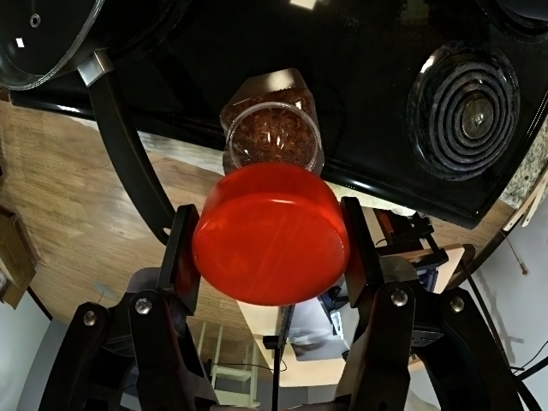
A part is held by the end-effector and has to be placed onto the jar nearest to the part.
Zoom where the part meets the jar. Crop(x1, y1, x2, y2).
crop(140, 80, 430, 370)
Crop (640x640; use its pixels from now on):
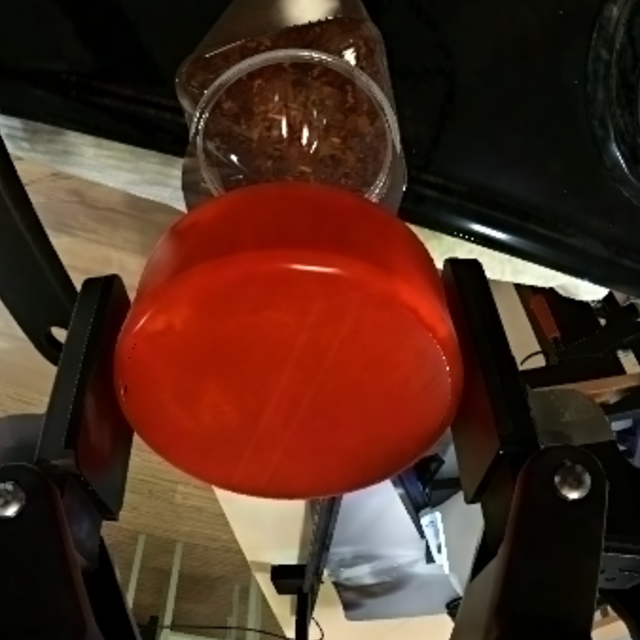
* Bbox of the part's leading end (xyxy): [139, 181, 443, 419]
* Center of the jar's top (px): x=291, y=189
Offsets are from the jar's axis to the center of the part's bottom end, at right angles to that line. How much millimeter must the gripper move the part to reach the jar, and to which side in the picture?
1.2 mm to the left
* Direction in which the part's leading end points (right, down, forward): [0.02, -0.57, 0.82]
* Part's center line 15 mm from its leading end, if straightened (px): x=286, y=381
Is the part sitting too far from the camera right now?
Yes
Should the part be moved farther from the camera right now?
No
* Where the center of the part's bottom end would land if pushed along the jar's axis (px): x=294, y=221
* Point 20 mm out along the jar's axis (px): x=288, y=238
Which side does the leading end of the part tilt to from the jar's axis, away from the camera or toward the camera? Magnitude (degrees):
2° away
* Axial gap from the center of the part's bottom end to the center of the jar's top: 34.8 mm
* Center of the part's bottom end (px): x=289, y=320
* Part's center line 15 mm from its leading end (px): x=286, y=378
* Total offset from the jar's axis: 8.3 mm
